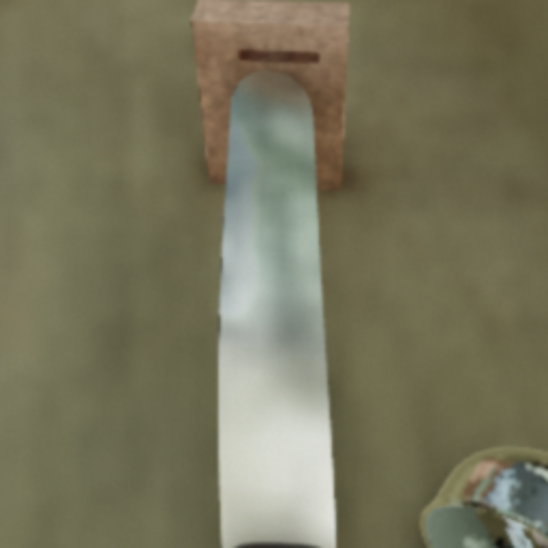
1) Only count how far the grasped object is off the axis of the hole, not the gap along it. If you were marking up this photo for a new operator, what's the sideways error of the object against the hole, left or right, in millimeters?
Left, 1 mm
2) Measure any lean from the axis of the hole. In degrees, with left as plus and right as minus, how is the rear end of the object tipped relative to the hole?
-7°
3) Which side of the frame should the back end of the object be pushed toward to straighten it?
Left
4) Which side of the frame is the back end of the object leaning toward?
Right
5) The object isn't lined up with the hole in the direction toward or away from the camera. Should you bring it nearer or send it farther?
Nearer
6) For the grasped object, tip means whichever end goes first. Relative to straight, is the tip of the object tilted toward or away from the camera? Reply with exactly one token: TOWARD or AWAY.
TOWARD
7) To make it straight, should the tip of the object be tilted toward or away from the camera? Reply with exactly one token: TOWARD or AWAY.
AWAY
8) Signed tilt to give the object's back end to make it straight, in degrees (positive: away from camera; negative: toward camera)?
-6°
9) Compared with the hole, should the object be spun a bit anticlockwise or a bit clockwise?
anticlockwise
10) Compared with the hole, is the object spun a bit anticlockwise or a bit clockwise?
clockwise
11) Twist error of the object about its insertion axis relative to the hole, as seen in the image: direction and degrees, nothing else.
clockwise 13°
